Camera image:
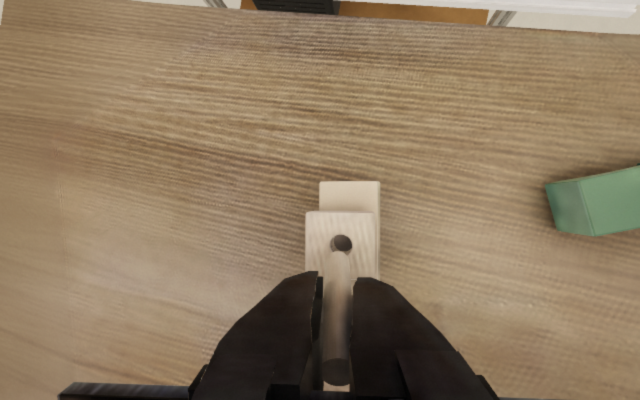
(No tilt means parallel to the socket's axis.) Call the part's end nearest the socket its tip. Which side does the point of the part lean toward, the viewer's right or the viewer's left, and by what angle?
The viewer's left, 6°
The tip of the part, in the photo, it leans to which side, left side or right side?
left
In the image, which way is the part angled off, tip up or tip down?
Tip up
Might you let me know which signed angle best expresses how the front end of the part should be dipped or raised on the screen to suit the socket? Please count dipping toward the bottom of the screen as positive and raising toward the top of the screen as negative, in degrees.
+21°
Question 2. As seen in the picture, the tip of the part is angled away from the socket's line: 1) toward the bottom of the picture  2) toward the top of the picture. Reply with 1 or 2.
2
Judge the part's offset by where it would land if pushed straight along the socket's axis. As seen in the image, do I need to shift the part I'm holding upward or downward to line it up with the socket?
upward
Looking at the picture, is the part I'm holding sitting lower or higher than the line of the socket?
lower
